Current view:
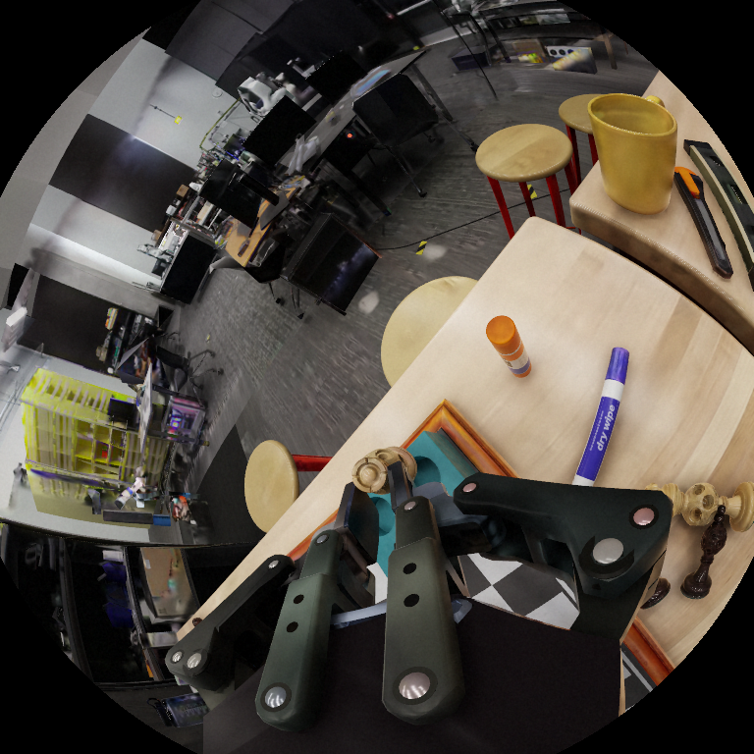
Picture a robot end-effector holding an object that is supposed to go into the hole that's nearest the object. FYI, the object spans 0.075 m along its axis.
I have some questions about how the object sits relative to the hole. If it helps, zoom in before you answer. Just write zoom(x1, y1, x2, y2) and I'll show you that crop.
zoom(260, 340, 510, 590)
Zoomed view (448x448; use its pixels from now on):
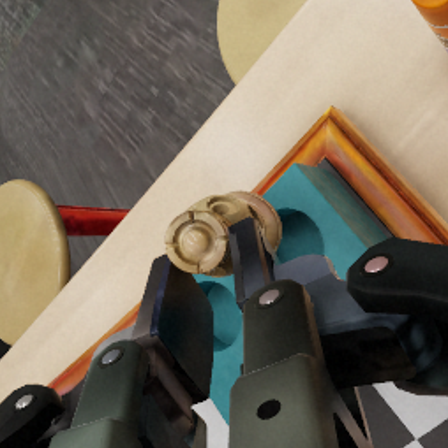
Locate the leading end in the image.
[241, 230]
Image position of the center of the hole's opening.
[286, 247]
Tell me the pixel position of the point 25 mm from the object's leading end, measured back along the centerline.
[230, 232]
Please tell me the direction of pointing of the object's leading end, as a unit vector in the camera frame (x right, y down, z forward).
[0.21, 0.28, 0.94]
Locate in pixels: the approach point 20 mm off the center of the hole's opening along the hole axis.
[261, 249]
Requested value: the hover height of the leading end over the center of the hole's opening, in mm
21.7
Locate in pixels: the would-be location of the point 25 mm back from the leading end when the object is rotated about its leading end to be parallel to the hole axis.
[201, 229]
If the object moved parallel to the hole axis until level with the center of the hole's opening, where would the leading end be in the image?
[270, 230]
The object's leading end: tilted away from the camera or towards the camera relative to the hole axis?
away
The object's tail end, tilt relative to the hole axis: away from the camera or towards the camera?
towards
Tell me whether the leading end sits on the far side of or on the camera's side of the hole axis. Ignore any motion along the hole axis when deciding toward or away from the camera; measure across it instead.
far side
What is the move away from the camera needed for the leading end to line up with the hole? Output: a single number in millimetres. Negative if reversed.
-7.3
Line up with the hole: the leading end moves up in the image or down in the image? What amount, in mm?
7.4 mm down
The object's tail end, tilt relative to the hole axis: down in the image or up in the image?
down
